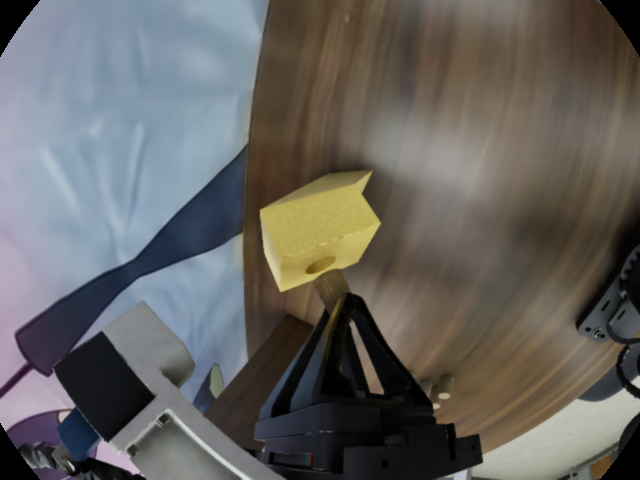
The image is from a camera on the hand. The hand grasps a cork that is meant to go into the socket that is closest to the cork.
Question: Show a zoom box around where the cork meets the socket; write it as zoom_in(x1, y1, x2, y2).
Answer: zoom_in(280, 220, 390, 330)
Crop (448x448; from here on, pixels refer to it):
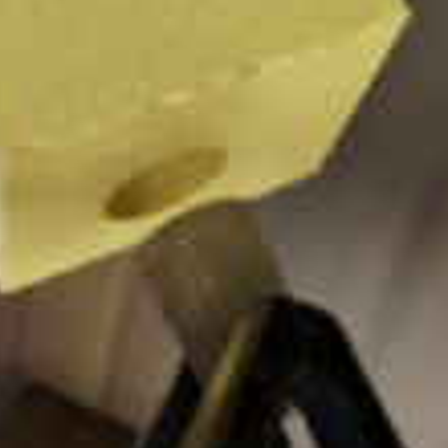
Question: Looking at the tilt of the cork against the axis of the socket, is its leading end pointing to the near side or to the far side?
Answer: far side
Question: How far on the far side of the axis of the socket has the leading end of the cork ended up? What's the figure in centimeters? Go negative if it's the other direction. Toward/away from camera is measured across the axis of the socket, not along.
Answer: -1.28
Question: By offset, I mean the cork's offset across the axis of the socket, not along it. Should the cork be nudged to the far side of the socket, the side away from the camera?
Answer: Yes
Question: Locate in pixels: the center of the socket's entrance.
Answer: (166, 185)
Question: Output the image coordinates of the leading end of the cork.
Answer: (191, 235)
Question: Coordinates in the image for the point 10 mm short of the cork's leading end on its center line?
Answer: (219, 290)
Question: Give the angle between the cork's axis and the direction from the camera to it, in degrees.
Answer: 69.3
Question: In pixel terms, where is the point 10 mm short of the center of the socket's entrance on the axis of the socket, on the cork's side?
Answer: (192, 235)
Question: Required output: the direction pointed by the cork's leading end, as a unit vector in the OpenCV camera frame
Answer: [-0.41, -0.77, 0.48]
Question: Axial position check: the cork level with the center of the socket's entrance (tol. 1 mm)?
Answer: no
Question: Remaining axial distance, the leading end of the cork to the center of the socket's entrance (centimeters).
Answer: 1.35 cm
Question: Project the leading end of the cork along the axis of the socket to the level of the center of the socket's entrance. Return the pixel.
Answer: (154, 161)
